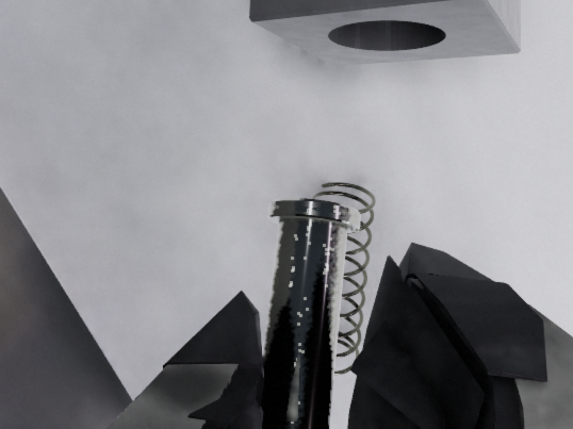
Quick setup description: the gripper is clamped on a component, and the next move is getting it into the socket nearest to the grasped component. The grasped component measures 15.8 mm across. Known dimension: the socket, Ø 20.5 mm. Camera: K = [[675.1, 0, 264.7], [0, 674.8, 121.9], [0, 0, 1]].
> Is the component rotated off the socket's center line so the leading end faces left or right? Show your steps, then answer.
Leading end at (315, 207)
30 mm back along its center line: (295, 392)
If it were straight, that would be at (308, 388)
The difference has a component of 11.6 px left
At about 6.14 px/mm, that's 11.6 / 6.14 = 1.9 mm
Its rear end leans asin(1.9 / 30) = 4° that way, so its leading end points right
Answer: right

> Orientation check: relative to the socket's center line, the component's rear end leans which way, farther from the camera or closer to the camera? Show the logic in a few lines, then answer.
If it were straight, the component would be seen about 89° from end-on
It's seen about 80° from end-on
Its rear end leans 89 - 80 = 9° closer to the camera, so its leading end points farther from the camera
Answer: closer

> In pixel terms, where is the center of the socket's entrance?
(386, 36)

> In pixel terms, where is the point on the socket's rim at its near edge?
(389, 20)

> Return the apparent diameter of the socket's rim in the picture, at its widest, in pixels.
117 px

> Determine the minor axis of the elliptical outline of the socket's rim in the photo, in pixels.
30 px

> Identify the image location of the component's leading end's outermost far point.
(316, 215)

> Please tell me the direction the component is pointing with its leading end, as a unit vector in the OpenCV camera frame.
[0.13, -0.95, 0.29]

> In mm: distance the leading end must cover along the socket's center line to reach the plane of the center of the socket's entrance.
30.5 mm

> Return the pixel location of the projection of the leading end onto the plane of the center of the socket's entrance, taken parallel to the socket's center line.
(321, 35)

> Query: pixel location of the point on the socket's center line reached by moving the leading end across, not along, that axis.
(382, 210)
